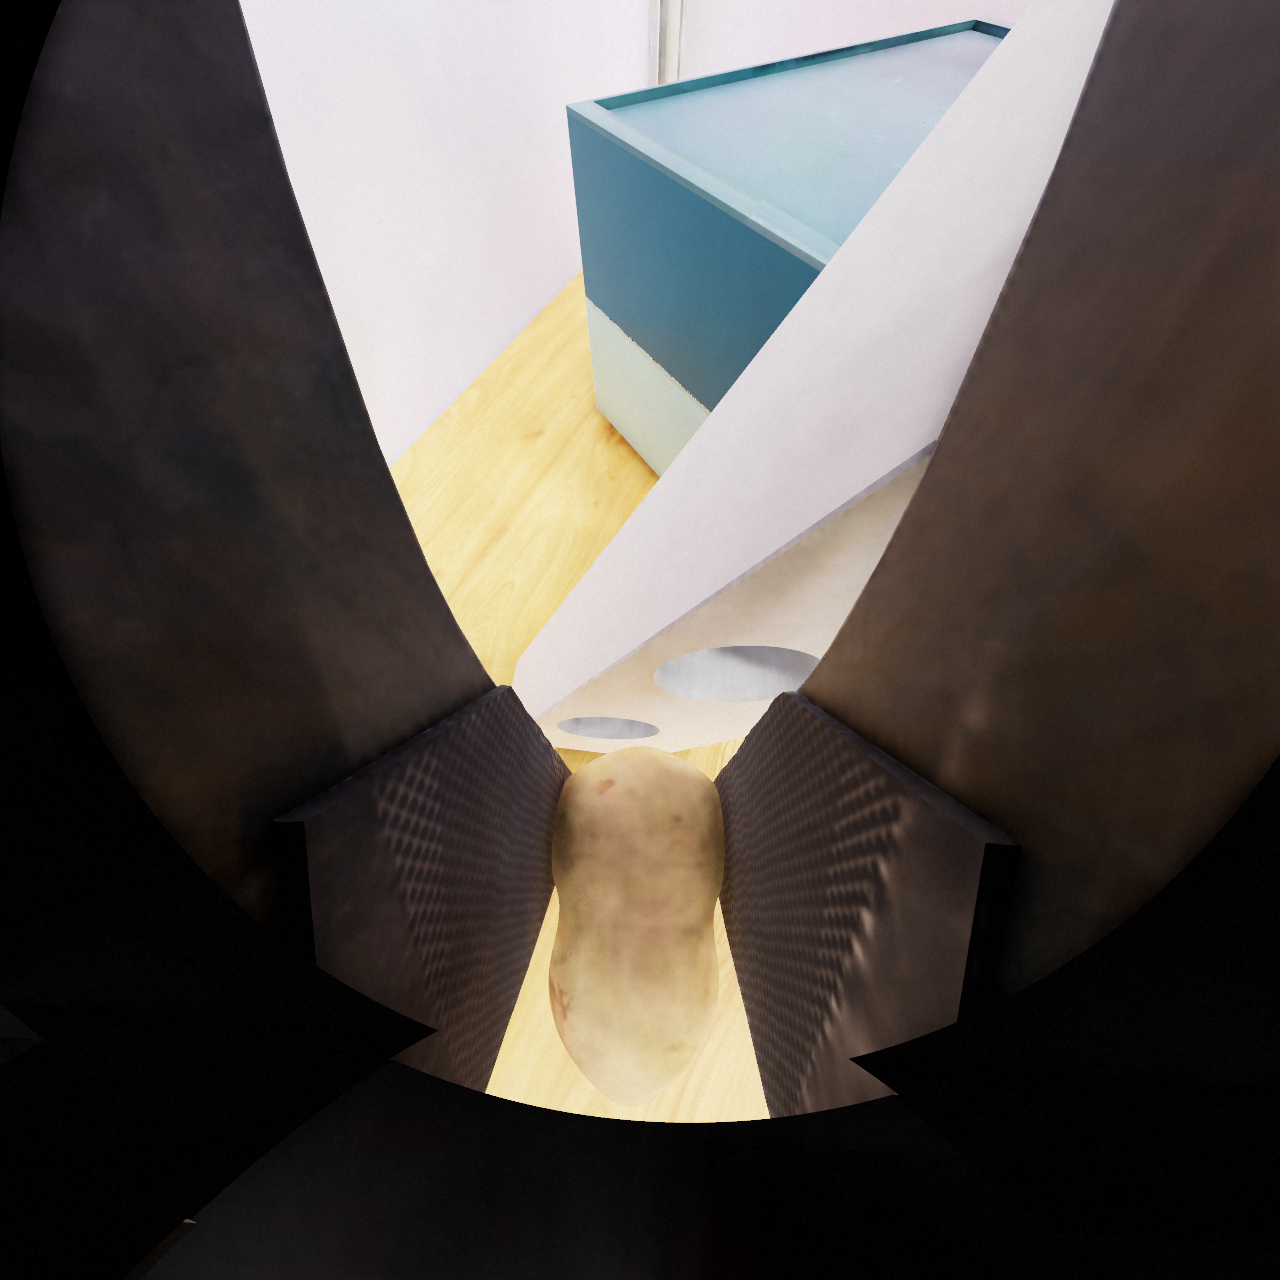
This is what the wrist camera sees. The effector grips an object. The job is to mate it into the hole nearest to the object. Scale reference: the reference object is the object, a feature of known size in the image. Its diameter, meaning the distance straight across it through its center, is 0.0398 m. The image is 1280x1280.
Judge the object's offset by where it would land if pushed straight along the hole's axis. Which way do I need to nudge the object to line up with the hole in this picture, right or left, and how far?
Right, 22.6 mm
